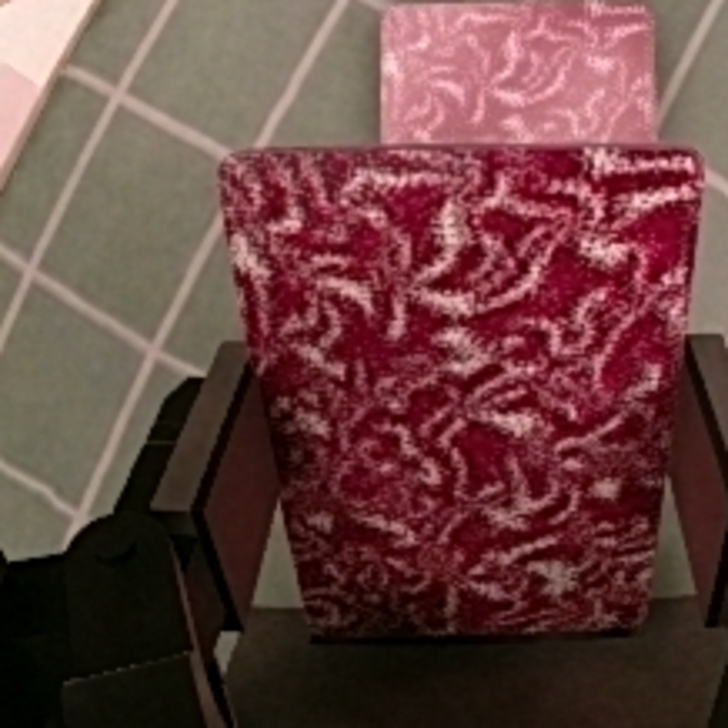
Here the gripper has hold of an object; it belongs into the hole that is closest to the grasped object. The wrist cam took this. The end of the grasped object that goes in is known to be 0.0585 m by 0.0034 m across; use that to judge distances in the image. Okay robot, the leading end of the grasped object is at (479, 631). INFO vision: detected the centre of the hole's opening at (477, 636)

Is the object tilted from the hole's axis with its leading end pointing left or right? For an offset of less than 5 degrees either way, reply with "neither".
neither
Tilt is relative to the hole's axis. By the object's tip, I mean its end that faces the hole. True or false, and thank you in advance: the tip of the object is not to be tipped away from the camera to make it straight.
True
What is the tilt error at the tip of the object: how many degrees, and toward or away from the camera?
15° away from the camera
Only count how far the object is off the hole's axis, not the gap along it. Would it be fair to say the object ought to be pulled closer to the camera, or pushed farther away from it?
pushed
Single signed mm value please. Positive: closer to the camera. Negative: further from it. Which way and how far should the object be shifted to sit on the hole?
-3
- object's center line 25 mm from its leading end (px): (474, 534)
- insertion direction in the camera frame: [0.01, 0.97, 0.22]
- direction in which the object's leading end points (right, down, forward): [0.00, 0.88, 0.47]
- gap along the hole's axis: 4 mm
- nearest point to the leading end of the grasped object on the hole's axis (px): (477, 620)
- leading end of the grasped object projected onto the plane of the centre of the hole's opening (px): (480, 647)
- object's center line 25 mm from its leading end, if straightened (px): (475, 508)
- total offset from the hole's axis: 3 mm
